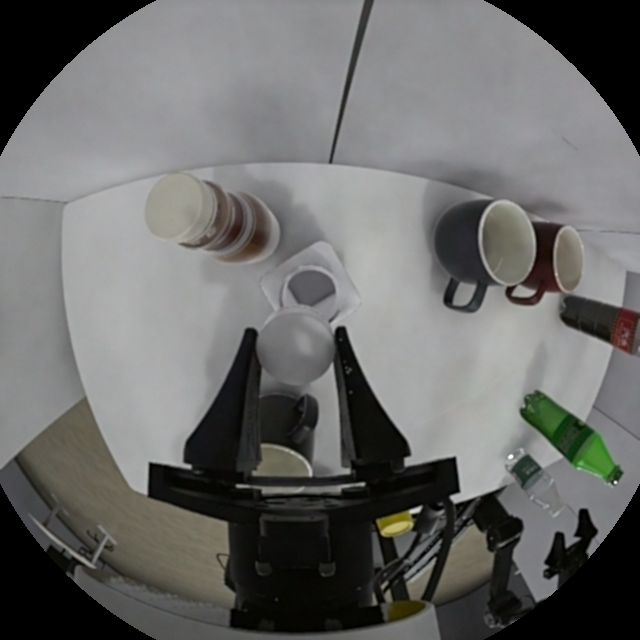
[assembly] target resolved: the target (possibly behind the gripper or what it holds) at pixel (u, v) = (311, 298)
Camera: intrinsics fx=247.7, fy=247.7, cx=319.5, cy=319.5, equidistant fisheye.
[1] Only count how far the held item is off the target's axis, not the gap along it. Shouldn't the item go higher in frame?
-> Yes
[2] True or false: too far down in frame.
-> True
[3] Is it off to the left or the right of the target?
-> left
